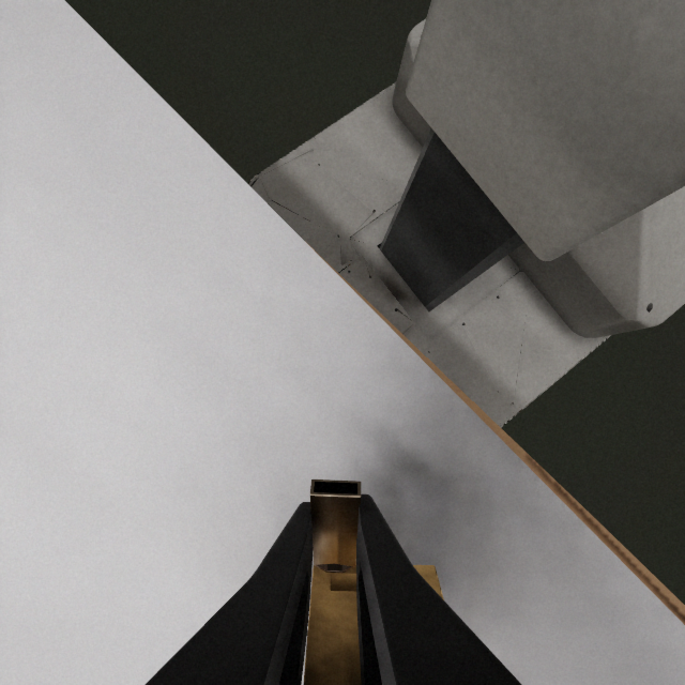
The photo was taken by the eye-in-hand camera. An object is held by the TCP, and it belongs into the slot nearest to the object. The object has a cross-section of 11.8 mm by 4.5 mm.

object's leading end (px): (334, 565)
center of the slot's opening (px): (353, 582)
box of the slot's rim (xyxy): [330, 572, 378, 591]
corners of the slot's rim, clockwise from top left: (330, 572), (376, 573), (378, 591), (330, 590)
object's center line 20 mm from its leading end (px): (335, 527)
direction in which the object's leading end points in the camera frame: [-0.02, 0.81, 0.59]
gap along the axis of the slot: 2 mm
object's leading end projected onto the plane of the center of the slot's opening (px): (334, 571)

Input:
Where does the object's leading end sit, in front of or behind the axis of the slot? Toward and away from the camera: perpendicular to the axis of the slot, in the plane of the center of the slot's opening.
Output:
behind

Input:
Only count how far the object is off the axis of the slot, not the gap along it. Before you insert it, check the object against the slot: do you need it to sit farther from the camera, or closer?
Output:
Closer

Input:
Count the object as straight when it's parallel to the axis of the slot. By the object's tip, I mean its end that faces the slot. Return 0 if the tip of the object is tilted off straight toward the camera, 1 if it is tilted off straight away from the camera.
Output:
1

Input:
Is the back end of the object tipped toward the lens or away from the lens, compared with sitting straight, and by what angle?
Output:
Toward the lens, 19°

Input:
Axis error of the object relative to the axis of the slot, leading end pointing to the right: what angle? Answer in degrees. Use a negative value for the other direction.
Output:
0

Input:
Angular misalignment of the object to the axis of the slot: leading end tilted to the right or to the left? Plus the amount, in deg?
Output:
0°

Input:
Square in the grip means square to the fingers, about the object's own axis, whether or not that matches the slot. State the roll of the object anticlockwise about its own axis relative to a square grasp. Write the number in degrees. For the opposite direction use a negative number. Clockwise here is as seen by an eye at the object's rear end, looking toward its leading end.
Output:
-1

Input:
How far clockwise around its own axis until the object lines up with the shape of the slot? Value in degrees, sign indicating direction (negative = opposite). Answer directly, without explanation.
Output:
-2
